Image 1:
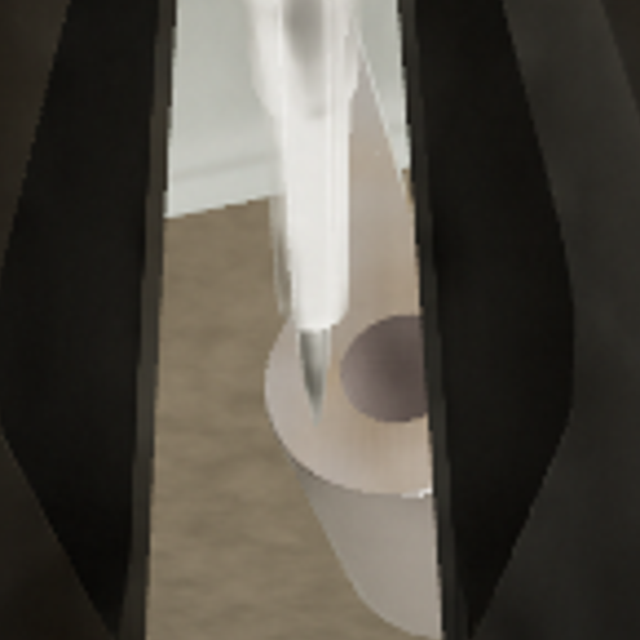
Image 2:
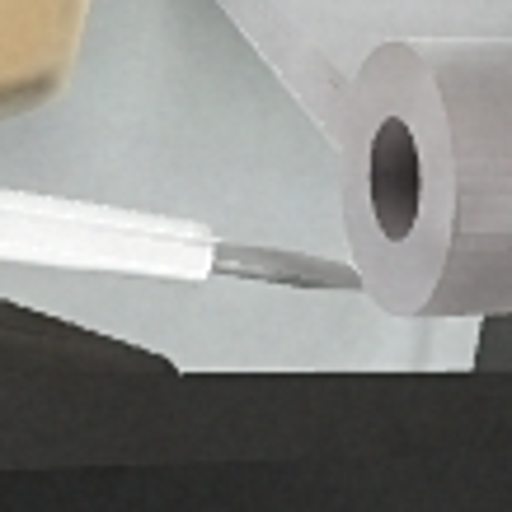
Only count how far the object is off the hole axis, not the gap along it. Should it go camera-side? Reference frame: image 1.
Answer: No.
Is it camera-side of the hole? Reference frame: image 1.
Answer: Yes.
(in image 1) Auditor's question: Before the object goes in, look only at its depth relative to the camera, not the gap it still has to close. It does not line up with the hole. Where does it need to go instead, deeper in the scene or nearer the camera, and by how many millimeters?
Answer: Deeper in the scene, 3.2 mm
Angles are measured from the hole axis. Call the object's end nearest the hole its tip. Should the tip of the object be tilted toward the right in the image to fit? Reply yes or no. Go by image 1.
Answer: yes
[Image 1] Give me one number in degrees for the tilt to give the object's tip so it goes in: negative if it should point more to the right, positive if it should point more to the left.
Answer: -12°
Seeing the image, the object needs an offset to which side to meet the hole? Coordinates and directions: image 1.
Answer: The right
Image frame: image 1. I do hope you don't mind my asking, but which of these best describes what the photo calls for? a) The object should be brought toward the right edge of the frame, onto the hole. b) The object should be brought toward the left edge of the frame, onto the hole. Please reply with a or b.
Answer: a
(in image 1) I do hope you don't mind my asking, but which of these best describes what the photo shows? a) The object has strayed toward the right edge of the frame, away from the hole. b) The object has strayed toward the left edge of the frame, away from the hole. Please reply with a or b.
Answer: b
